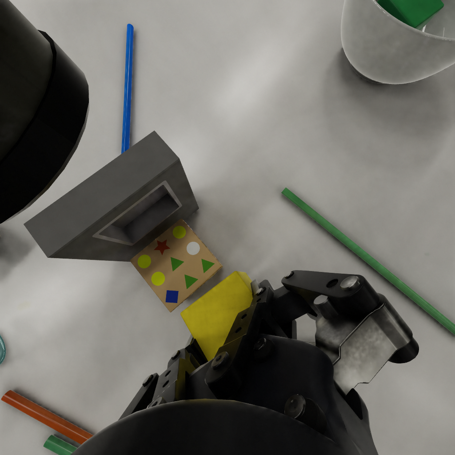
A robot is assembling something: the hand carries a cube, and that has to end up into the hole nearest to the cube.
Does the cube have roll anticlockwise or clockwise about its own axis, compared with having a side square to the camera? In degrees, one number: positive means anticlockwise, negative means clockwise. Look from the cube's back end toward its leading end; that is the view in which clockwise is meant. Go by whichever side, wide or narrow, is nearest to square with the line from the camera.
14
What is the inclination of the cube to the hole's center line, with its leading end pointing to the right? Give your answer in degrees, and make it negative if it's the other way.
7
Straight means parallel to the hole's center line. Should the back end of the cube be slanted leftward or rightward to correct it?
It should be slanted rightward.
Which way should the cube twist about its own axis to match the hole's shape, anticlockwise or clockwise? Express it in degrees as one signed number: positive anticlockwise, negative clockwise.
-9
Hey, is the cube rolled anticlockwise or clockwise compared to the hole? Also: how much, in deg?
Anticlockwise, 9 deg
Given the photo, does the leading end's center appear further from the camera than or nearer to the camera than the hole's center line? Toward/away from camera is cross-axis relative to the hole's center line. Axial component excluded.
Further
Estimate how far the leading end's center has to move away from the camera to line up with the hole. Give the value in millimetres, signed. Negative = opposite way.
-17.4
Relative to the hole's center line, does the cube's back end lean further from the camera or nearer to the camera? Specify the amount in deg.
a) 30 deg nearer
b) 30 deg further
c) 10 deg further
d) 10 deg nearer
d
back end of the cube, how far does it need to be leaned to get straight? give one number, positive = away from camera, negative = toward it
+10°
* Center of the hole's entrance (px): (146, 217)
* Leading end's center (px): (216, 289)
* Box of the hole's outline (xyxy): [97, 184, 179, 243]
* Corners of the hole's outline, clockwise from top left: (97, 234), (163, 184), (179, 206), (133, 243)
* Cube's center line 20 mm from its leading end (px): (231, 311)
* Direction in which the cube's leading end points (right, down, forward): [-0.57, -0.76, 0.31]
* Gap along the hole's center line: 76.0 mm
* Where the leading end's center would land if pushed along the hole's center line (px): (158, 219)
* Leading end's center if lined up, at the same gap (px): (211, 296)
